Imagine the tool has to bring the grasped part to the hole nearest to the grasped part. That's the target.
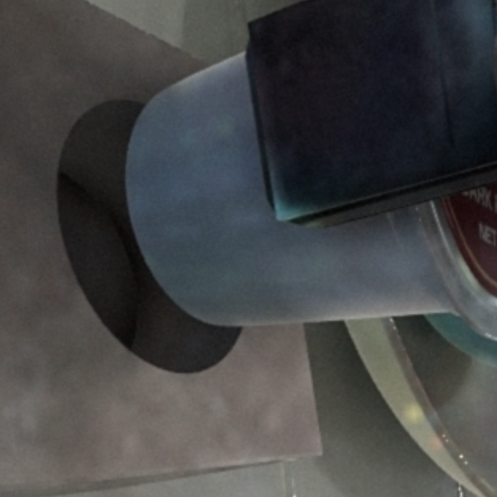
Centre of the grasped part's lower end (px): (206, 208)
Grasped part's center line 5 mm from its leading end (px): (231, 202)
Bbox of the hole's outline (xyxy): [57, 99, 249, 373]
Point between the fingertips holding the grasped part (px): (356, 176)
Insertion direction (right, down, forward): [-0.83, 0.20, 0.52]
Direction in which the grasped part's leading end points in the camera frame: [-0.83, 0.10, 0.54]
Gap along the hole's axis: 0.002 m
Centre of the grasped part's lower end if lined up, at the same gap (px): (176, 232)
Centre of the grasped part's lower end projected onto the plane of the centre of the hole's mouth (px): (195, 212)
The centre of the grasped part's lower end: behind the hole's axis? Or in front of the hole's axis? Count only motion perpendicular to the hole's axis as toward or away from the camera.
Behind
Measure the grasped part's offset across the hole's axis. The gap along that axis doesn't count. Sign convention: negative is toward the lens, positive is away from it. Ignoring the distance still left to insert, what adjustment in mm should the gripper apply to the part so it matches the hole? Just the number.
-9
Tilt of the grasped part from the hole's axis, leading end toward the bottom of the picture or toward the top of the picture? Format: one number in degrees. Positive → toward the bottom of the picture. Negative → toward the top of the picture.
-5
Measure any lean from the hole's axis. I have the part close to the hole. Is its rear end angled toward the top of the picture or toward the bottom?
Bottom
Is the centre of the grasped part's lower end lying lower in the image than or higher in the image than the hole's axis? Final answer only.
Higher
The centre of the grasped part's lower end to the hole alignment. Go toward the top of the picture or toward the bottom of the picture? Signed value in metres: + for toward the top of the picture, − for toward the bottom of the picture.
-0.002
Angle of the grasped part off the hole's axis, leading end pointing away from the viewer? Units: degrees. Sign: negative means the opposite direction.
3
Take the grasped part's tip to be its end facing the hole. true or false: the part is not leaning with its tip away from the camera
false
